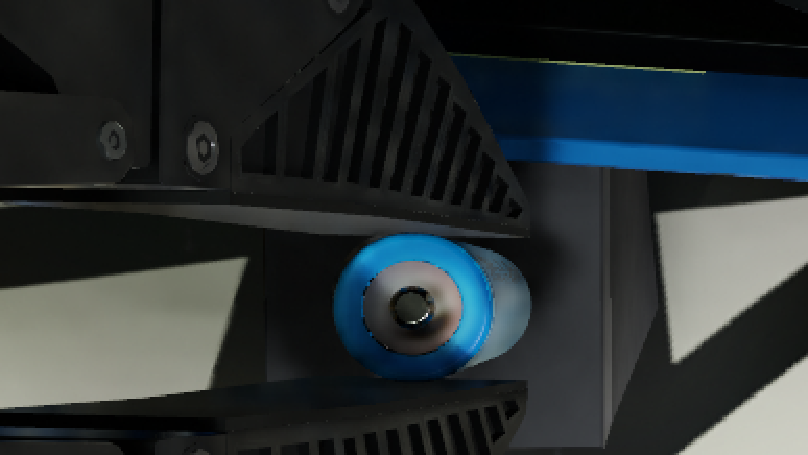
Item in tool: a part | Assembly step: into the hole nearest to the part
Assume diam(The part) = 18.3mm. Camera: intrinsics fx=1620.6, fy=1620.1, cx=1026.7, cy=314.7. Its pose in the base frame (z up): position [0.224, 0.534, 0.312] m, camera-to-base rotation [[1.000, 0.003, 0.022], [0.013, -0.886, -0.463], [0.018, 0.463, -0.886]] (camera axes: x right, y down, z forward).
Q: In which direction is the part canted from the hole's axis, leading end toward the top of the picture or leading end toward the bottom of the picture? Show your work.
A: Leading end at [472, 304]
50 mm back along its center line: [431, 306]
If it were straight, that would be at [424, 332]
The difference has a component of 25.2 px toward the top of the picture
At about 7.63 px/mm, that's 25.2 / 7.63 = 3.3 mm
Its tail end leans asin(3.3 / 50) = 4° that way, so its leading end points toward the bottom of the picture
=> down
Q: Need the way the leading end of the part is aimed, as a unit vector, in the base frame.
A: [-0.21, -0.44, -0.87]
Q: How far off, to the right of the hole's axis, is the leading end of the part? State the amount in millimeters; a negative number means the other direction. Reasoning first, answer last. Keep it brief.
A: Leading end at [472, 304], hole at [406, 301]
Gap along the axis ≈ 13.2 mm
Pushed straight in, it lands at [481, 299]
Its miss has a component of 75.2 px to the right
Scale that way ≈ 6.28 px/mm
Offset = 75.2 / 6.28 = 12.0 mm
=> 12.0
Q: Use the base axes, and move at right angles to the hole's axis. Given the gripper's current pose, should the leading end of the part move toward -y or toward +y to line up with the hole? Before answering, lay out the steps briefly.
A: Move to the right ≈ -12.0 mm, along [0.98, -0.07, -0.18]
Move toward the bottom of the picture ≈ 0.2 mm, along [0.01, -0.92, 0.39]
y: -12.0 × -0.07 + 0.2 × -0.92 = 0.7 mm
=> +y
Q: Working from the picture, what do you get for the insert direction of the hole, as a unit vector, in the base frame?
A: [-0.19, -0.39, -0.90]
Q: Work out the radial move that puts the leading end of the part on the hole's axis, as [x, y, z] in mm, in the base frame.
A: [-11.8, 0.6, 2.2]
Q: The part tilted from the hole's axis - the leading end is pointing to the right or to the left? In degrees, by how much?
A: 1° left
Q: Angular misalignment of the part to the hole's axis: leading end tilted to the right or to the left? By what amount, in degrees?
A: 1° left
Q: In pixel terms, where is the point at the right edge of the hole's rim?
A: [481, 300]
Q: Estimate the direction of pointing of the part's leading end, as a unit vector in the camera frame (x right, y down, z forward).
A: [-0.23, -0.01, 0.97]
